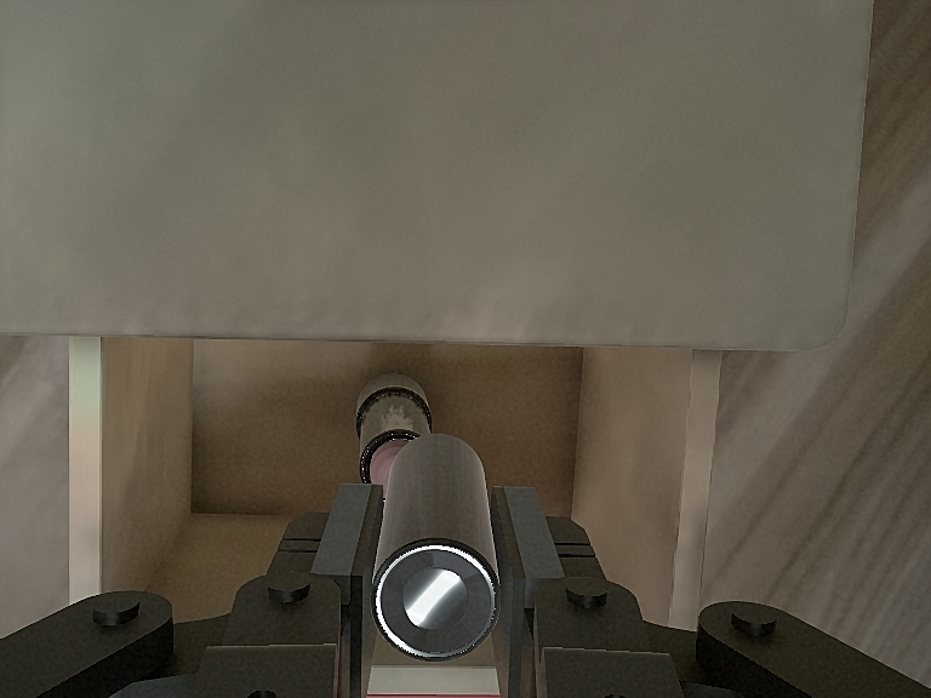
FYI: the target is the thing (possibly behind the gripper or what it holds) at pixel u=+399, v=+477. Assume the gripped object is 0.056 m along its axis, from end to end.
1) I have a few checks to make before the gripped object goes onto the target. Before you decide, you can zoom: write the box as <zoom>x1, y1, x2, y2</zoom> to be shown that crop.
<zoom>280, 370, 510, 600</zoom>
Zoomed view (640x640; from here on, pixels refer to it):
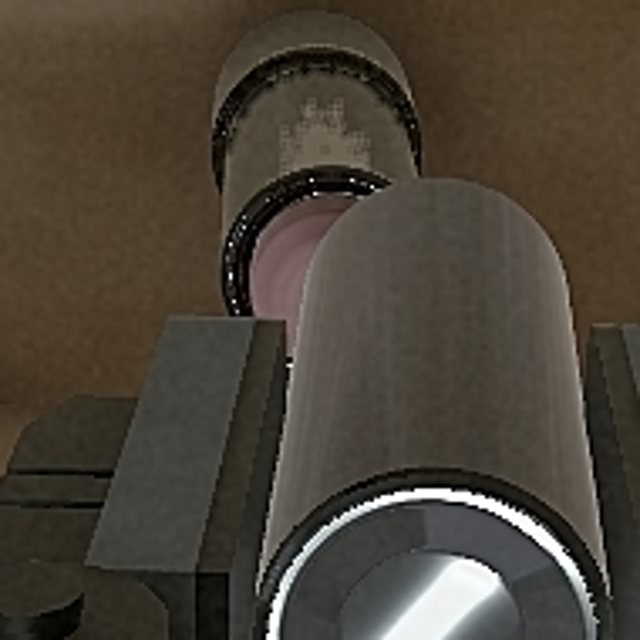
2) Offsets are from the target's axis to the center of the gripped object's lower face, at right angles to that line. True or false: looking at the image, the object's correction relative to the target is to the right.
False
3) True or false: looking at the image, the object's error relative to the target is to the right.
True
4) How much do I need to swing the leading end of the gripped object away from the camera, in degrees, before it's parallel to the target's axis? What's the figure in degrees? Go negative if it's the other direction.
1.6
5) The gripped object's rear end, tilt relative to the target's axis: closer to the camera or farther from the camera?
Farther
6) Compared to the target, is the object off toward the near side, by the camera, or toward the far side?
Toward the far side, 1.4 mm.
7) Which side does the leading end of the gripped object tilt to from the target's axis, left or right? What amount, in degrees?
Right, 3.9 degrees
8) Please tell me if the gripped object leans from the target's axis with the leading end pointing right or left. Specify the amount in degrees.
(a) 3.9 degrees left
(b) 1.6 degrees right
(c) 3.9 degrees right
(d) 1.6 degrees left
c
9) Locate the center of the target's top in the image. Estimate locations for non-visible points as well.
(333, 299)
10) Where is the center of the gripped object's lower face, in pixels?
(435, 306)
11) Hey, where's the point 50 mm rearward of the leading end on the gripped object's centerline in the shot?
(434, 595)
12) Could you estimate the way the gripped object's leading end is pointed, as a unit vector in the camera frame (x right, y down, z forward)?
[-0.03, -0.17, 0.99]
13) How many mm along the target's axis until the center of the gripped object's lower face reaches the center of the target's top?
Unclear when looking along the axis: probably 0 to 6 mm. A look from the side would settle it.
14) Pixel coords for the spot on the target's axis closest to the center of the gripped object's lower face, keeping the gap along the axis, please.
(333, 303)
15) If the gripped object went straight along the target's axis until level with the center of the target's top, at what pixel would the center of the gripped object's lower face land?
(435, 302)
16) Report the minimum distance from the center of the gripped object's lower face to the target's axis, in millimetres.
7.2 mm
